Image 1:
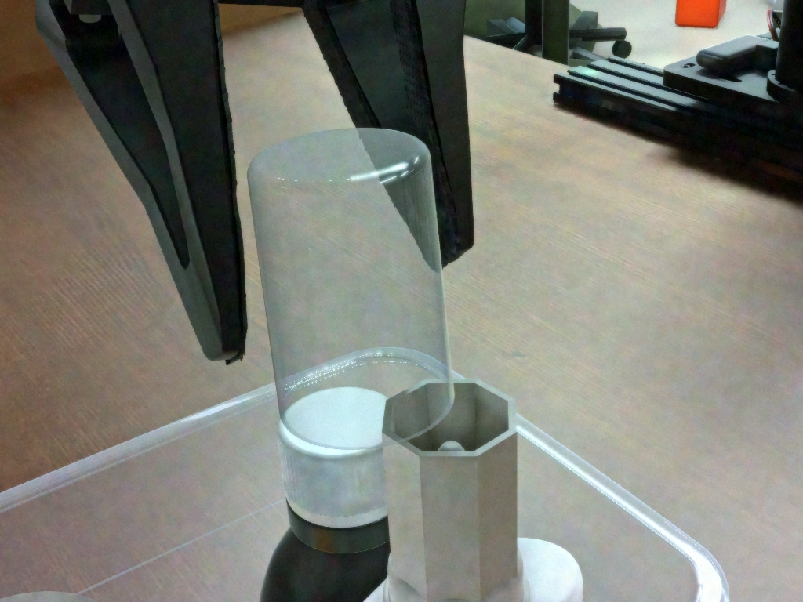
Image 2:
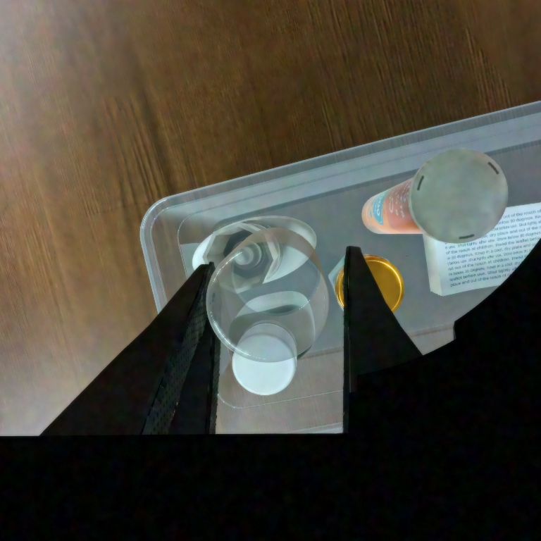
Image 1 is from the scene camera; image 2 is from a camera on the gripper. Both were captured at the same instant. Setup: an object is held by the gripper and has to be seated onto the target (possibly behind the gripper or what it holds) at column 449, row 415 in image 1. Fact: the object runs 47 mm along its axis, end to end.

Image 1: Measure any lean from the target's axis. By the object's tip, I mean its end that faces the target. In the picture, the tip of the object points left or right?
right
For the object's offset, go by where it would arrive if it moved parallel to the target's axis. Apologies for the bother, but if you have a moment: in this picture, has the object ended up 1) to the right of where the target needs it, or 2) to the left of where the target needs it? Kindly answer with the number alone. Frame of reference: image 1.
2
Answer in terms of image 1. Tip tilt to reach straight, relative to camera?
4° away from the camera.
